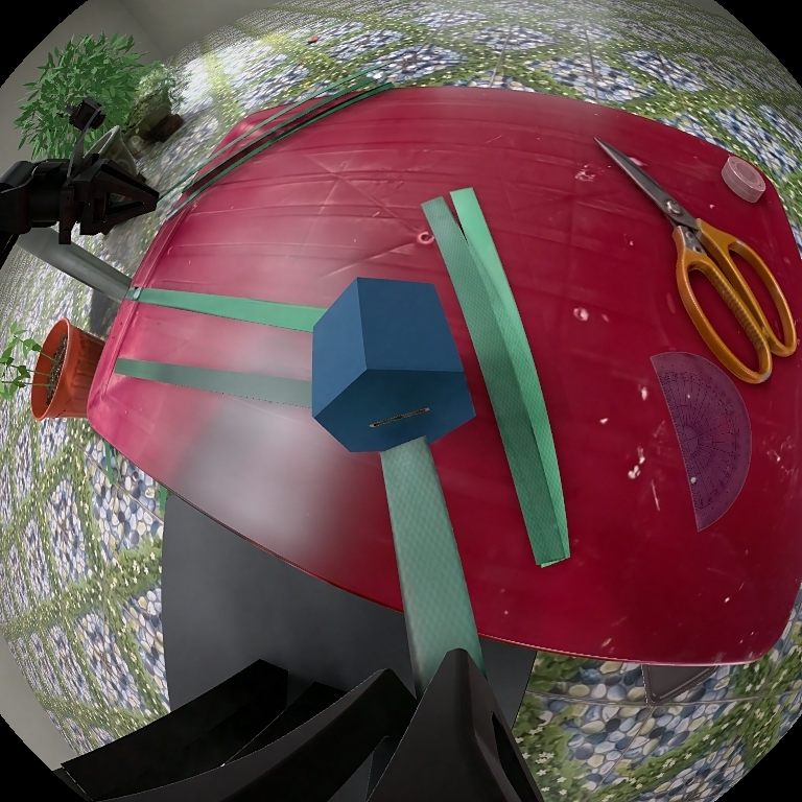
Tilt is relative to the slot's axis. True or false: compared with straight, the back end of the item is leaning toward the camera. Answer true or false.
true
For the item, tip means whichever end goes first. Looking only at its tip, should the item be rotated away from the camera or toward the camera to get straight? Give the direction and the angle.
Toward the camera, 15°
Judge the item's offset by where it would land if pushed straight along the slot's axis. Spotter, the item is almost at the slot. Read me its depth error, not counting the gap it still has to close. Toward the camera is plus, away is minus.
-6.7 mm
